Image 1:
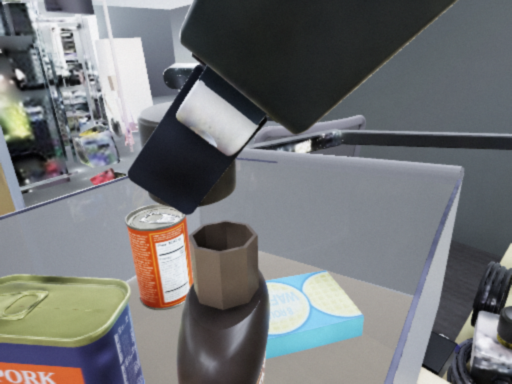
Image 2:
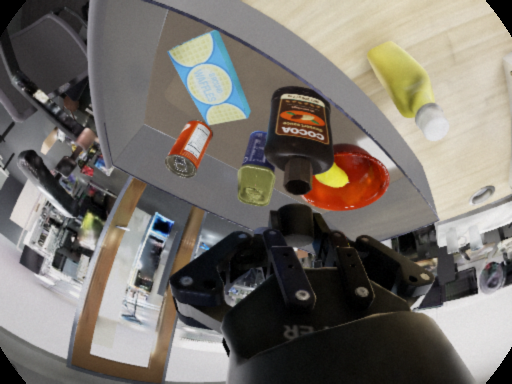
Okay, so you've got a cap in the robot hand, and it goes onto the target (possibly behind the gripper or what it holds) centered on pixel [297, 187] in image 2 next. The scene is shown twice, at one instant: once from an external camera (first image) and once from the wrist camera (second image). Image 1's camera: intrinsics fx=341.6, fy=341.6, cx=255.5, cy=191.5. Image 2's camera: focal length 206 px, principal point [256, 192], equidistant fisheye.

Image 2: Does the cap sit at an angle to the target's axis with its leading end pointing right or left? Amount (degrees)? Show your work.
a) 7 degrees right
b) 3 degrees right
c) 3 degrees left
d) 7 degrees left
Leading end at [294, 212]
20 mm back along its center line: [295, 234]
If it were straight, that would be at [292, 234]
The difference has a component of 2.9 px right
At about 1.26 px/mm, that's 2.9 / 1.26 = 2.3 mm
Its tail end leans asin(2.3 / 20) = 7° that way, so its leading end points left
Answer: d
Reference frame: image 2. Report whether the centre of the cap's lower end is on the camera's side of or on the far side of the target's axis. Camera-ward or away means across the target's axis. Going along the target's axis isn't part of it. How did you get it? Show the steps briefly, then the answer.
Image 2: leading end at [294, 212], target at [297, 187]
Image 1: leading end at [192, 186], target at [222, 235]
Let g be the gap along the axis, d the offset away from image 2's camera, and s the offset to the right in image 2
s ≈ -1.1 mm
In image 2 it looks 21.0 mm out along the axis: 0.81 g + 0.58 d = 21.0
In image 1 it looks -9.1 mm across the axis (right is positive): -1.0 d - 0.05 s = -9.1
Solving: g = 19.4 mm, d = 9.2 mm
Answer: far side
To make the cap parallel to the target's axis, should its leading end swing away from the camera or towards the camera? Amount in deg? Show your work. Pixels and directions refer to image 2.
If it were straight, the cap would be seen about 61° from end-on
It's seen about 61° from end-on
Its tail end leans 61 - 61 = 0°
Answer: 0 degrees
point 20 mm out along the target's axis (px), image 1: [218, 183]
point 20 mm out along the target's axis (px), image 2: [296, 207]
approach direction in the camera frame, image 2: [0.17, -0.82, 0.54]
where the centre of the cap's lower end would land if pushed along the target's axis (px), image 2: [296, 193]
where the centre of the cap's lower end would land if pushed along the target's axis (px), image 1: [197, 235]
